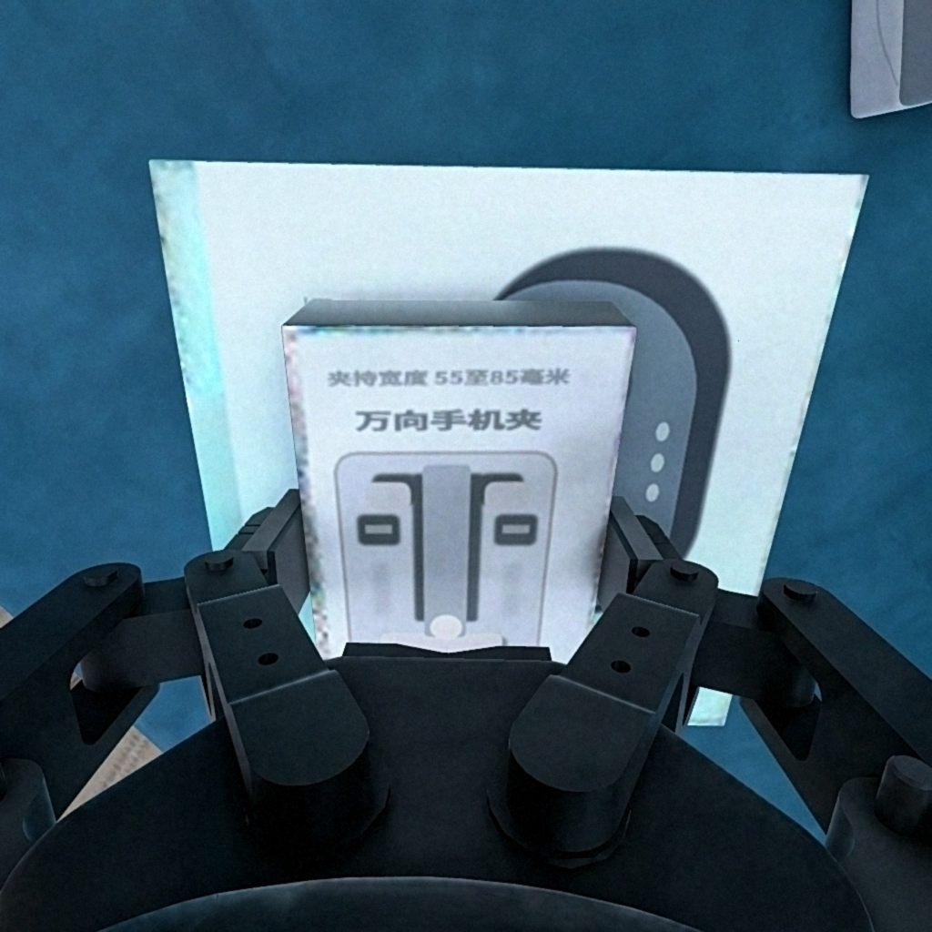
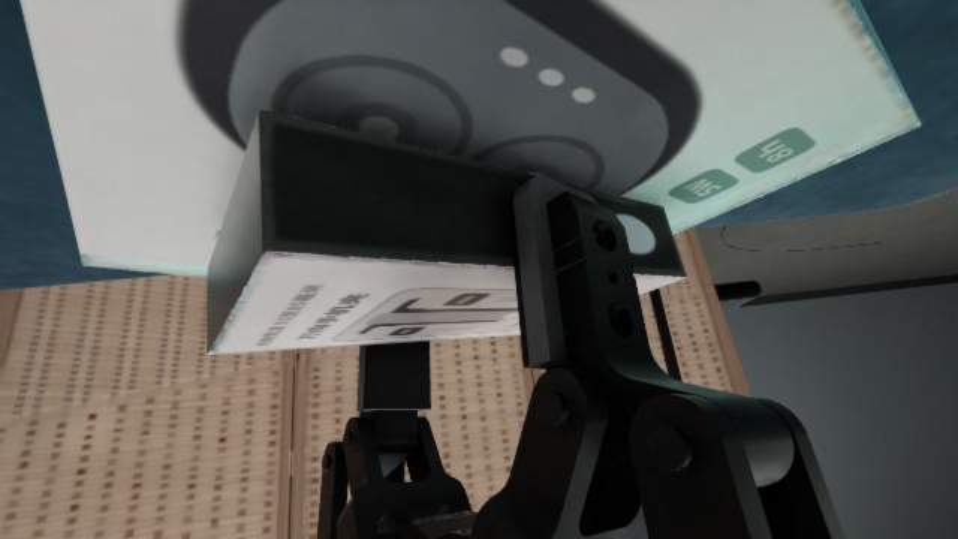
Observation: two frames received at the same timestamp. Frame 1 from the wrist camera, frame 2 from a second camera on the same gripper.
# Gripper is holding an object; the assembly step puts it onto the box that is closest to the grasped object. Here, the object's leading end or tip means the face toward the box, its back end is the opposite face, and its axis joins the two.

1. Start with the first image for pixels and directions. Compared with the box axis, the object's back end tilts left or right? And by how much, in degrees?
0 degrees

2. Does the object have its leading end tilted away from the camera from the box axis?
no

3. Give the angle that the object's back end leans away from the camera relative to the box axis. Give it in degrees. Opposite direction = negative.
5

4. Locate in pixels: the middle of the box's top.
(492, 496)

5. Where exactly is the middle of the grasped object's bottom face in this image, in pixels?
(454, 508)

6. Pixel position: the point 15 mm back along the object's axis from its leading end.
(453, 540)

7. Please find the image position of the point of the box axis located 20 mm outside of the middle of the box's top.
(495, 532)

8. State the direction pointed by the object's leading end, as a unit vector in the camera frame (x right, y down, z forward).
[0.01, -0.46, 0.89]

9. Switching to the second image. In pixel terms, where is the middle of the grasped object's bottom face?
(449, 236)

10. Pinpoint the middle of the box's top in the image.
(464, 201)

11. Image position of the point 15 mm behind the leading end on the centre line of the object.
(457, 286)

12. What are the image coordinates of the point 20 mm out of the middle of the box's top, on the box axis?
(472, 271)

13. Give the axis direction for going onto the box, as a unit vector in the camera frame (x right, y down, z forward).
[-0.11, -0.93, 0.34]

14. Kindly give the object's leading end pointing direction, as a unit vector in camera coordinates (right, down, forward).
[-0.18, -0.94, 0.29]

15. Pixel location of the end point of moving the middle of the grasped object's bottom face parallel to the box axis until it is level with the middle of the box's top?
(447, 218)

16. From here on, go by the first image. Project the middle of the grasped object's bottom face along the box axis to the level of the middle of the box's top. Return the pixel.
(455, 499)
